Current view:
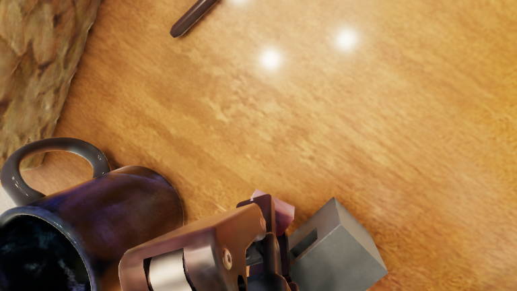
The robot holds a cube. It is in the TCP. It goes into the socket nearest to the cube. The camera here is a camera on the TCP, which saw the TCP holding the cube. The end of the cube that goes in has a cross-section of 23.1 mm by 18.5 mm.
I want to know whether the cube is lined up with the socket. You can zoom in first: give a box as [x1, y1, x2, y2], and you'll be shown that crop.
[240, 190, 340, 290]
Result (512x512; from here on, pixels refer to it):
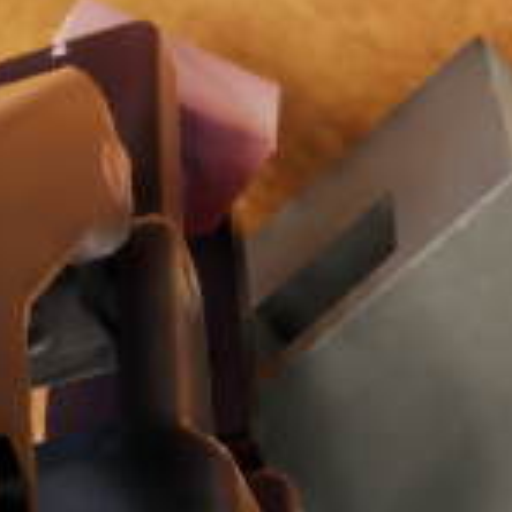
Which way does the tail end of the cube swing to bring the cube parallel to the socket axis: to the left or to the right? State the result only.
right
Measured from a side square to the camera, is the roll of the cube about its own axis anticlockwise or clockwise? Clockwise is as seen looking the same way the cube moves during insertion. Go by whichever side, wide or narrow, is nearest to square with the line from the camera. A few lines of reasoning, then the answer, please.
Across its leading end, its midline runs from x=172, y=260 to x=277, y=114
Square to the camera, that would run from x=173, y=273 to x=274, y=105
So it's rolled about 23° clockwise
=> clockwise
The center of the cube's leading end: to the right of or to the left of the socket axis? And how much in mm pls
0.2 mm left
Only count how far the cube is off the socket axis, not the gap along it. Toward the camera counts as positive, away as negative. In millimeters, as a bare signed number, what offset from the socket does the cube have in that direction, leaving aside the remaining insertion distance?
-3.4
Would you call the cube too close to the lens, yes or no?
No
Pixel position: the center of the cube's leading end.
x=224, y=188
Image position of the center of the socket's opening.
x=319, y=283
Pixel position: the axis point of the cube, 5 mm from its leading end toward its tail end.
x=189, y=166
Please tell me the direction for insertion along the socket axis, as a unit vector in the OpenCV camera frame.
[0.70, 0.71, -0.05]
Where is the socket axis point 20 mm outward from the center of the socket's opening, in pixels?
x=199, y=160
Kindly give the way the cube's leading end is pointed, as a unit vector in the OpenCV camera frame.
[0.84, 0.54, -0.02]
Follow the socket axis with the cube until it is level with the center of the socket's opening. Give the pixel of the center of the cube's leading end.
x=312, y=278
